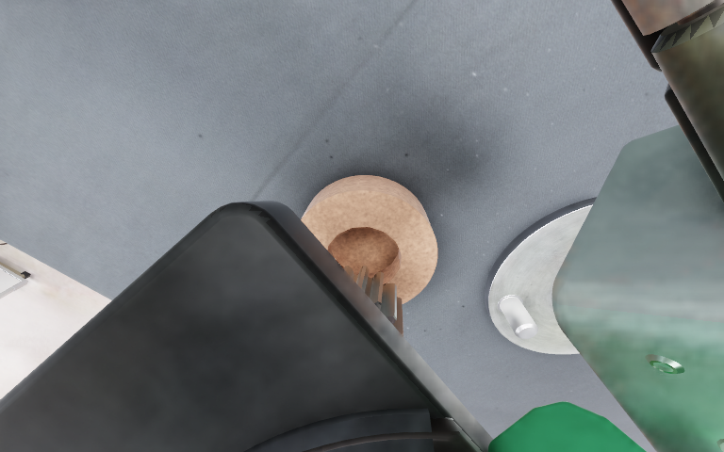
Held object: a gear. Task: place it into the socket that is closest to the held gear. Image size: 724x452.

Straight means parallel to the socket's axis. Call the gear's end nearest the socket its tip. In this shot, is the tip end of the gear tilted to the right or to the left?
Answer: It's tilted to the right.
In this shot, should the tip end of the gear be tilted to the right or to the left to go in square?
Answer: It should be tilted to the left.
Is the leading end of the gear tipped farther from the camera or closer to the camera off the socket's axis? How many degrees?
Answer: farther, 10 degrees
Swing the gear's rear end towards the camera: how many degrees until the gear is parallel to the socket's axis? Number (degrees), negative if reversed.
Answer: -10
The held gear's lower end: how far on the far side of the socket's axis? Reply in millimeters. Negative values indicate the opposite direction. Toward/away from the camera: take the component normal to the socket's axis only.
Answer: 4.3
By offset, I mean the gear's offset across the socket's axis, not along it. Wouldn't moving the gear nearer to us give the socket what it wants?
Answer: Yes
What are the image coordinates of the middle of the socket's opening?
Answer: (363,259)
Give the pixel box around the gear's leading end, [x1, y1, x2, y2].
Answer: [318, 264, 401, 338]
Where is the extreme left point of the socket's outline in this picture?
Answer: (326,256)
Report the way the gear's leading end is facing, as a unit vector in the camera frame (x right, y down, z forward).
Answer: [0.12, -0.29, 0.95]
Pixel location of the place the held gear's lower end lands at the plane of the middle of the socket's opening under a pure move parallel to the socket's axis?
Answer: (362,265)
